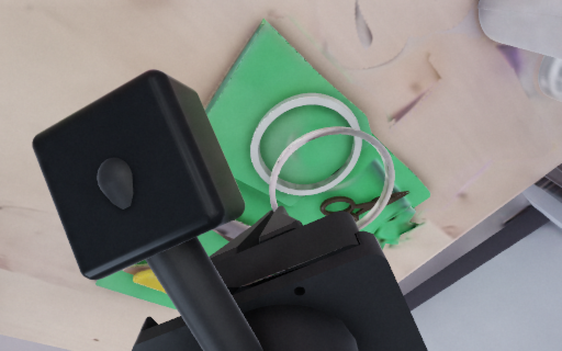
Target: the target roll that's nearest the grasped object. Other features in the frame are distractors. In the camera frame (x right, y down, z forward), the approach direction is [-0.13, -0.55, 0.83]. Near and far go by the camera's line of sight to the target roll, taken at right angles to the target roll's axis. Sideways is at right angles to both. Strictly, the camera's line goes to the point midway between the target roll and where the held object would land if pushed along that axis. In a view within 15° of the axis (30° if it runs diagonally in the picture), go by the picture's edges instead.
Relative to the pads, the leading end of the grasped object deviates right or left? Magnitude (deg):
2° left
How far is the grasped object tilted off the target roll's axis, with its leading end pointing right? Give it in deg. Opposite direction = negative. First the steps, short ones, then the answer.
Leading end at x=330, y=187
10 mm back along its center line: x=333, y=194
If it were straight, that would be at x=334, y=196
The difference has a component of 0.2 px left
At about 1.55 px/mm, that's 0.2 / 1.55 = 0.1 mm
Its tail end leans asin(0.1 / 10) = 1° that way, so its leading end points right
Answer: 1
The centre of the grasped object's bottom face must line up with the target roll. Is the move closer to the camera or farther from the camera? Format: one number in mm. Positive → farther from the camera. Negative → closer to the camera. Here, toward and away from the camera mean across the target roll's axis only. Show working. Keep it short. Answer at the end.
Leading end at x=330, y=187, target roll at x=307, y=151
Gap along the axis ≈ 39.0 mm
Pushed straight on, it lands at x=317, y=158
Its miss has a component of 10.4 px farther from the camera
Scale that way ≈ 1.08 px/mm
Offset = 10.4 / 1.08 = 9.6 mm
Answer: -9.6
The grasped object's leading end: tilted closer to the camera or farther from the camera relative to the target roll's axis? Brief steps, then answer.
Leading end at x=330, y=187
10 mm back along its center line: x=333, y=194
If it were straight, that would be at x=334, y=196
The difference has a component of 1.9 px closer to the camera
At about 1.17 px/mm, that's 1.9 / 1.17 = 1.6 mm
Its tail end leans asin(1.6 / 10) = 9° that way, so its leading end points farther from the camera
Answer: farther
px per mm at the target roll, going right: 1.3
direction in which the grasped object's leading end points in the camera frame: [-0.05, -0.42, 0.90]
